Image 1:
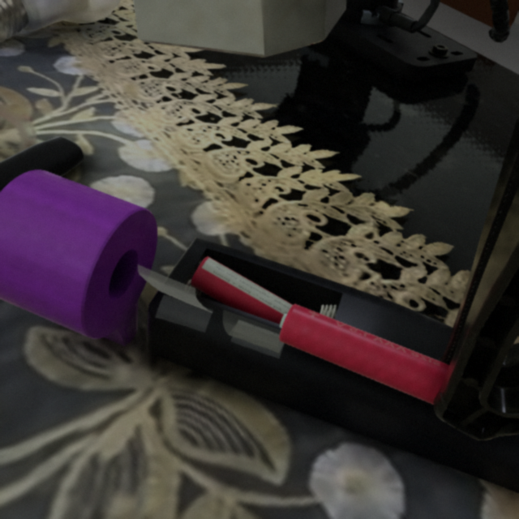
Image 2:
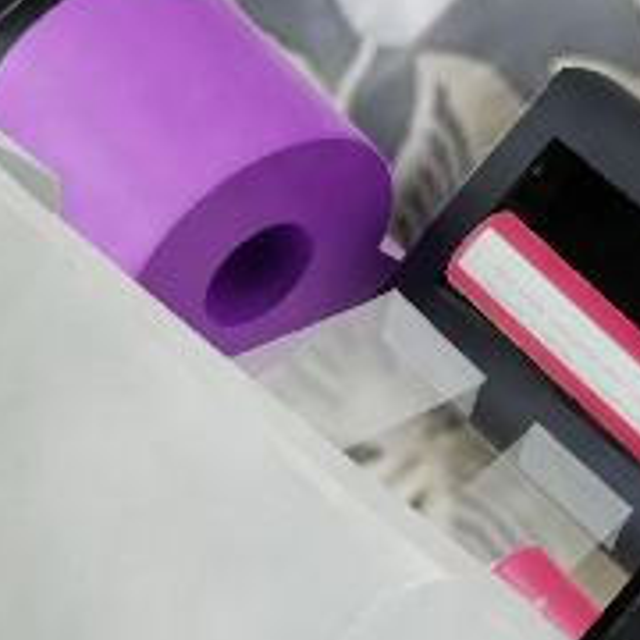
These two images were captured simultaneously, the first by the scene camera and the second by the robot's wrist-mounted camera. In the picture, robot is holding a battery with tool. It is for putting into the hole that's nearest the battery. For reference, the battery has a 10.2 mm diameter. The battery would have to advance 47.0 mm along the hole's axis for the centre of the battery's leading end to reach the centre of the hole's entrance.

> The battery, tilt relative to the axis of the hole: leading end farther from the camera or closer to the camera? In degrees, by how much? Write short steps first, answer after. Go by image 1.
If it were straight, the battery would be seen about 83° from end-on
It's seen about 83° from end-on
Its rear end leans 83 - 83 = 0°
So: 0°
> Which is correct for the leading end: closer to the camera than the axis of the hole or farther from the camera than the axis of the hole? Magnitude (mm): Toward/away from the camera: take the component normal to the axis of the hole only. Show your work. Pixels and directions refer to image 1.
Image 1: leading end at (282, 320), hole at (123, 274)
Image 2: leading end at (491, 572), hole at (259, 275)
Let g be the gap along the axis, d the offset away from image 1's camera, and s the offset downward in image 1
s ≈ -4.4 mm
In image 1 it looks 40.9 mm out along the axis: 0.93 g + 0.38 d + 0.01 s = 40.9
In image 2 it looks -2.9 mm across the axis (right is positive): 0.82 d - 0.57 s = -2.9
Solving: g = 46.7 mm, d = -6.6 mm
So: closer, 6.6 mm
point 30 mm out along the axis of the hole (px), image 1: (220, 313)
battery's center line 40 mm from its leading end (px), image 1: (434, 381)
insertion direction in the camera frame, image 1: [-0.92, -0.35, 0.19]
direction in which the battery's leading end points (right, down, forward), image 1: [-0.92, -0.35, 0.19]
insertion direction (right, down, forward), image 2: [-0.69, -0.64, 0.34]
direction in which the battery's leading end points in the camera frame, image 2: [-0.68, -0.65, 0.34]
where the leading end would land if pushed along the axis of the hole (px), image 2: (216, 267)
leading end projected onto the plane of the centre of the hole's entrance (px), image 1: (121, 256)
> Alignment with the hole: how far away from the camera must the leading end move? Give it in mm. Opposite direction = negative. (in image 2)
7.3
